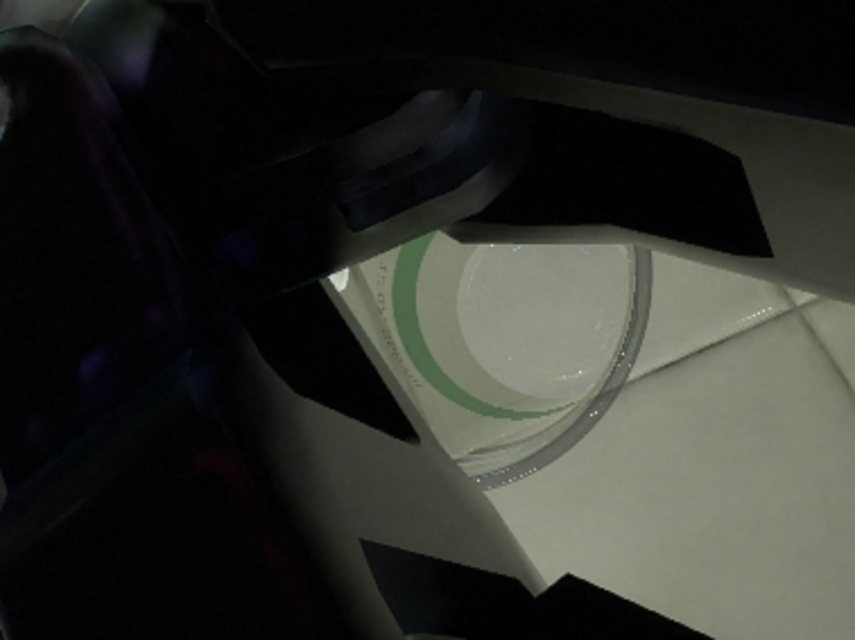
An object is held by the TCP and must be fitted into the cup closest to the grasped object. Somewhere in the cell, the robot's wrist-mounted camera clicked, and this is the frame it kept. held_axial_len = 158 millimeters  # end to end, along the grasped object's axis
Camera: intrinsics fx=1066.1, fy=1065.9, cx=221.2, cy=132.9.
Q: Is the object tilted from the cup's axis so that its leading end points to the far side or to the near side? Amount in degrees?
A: Can't tell exactly from this view: probably between 12° to the near side and 18° to the far side. A closer look or another angle would help.
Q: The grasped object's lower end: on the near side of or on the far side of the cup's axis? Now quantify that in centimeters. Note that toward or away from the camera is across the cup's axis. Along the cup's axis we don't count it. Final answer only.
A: Far side, 0.11 cm
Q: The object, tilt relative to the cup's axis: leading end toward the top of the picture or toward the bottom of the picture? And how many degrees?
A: Can't tell exactly from this view: probably between 2° up and 28° down. A closer look or another angle would help.
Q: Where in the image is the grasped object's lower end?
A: (337, 291)
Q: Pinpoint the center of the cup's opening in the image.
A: (418, 266)
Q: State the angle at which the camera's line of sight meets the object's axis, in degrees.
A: 24°
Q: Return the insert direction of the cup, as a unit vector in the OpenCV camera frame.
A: [0.51, 0.21, 0.83]
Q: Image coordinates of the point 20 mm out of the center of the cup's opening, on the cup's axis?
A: (383, 255)
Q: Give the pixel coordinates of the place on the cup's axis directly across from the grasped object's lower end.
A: (353, 246)
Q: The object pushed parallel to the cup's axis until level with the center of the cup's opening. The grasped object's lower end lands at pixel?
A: (404, 305)
